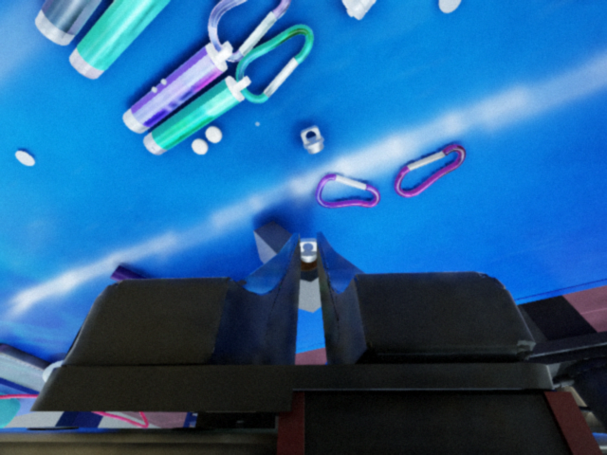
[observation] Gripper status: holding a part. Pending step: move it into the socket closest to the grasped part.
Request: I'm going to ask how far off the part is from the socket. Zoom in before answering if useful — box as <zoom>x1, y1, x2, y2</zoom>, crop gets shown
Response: <zoom>260, 210, 360, 310</zoom>
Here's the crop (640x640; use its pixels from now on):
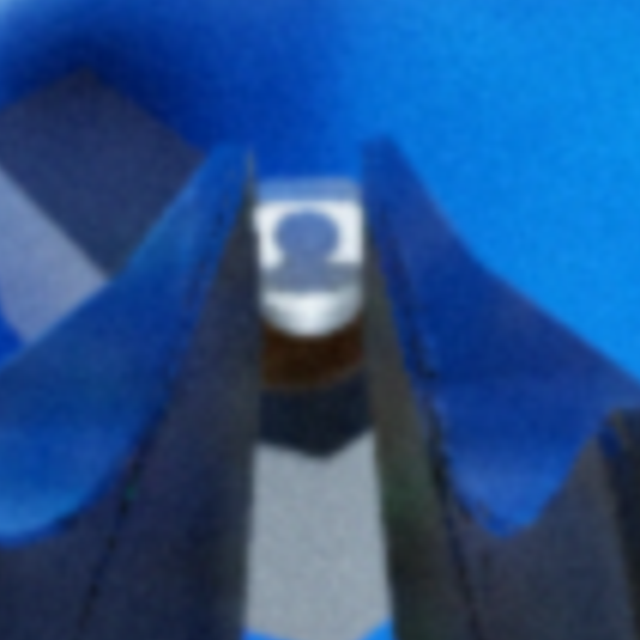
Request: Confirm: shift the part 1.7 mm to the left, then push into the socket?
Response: No. Swing the part's back end 4.8 deg nearer to the camera, pivoting on its leading end. Then make that move, and slide it straight in.
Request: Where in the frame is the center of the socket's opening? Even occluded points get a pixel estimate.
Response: [295, 326]
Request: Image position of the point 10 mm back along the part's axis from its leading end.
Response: [306, 220]
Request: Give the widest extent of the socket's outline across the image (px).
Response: 154 px
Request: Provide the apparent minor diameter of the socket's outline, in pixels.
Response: 112 px
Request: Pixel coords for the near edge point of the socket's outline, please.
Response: [298, 384]
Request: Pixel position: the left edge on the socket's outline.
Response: [218, 331]
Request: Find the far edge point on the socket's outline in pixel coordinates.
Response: [291, 272]
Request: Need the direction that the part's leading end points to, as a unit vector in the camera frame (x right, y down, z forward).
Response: [0.05, 0.83, 0.55]
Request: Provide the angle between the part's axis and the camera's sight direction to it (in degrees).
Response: 49.9 deg
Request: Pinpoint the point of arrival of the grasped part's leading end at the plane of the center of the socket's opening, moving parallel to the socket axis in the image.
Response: [311, 324]
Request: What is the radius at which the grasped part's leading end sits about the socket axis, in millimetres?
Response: 1.7 mm
